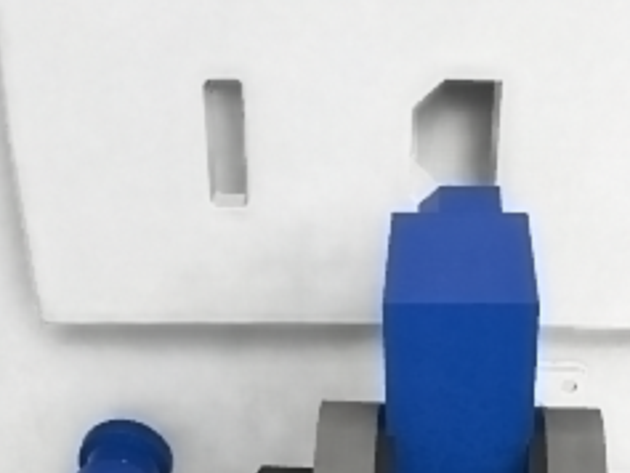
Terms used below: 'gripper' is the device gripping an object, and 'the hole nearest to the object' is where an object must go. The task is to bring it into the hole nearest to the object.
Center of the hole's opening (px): [454, 154]
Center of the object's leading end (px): [458, 259]
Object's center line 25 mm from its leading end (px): [459, 403]
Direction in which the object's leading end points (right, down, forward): [-0.06, -0.60, 0.80]
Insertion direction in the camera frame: [-0.08, -0.60, 0.79]

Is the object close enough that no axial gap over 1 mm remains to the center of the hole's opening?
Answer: No
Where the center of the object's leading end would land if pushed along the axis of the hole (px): [454, 166]

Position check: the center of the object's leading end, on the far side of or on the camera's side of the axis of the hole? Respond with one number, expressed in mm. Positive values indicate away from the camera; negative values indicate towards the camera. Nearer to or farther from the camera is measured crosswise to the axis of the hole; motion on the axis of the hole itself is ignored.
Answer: 1.6

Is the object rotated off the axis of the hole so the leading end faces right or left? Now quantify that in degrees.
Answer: Right, 1 degree
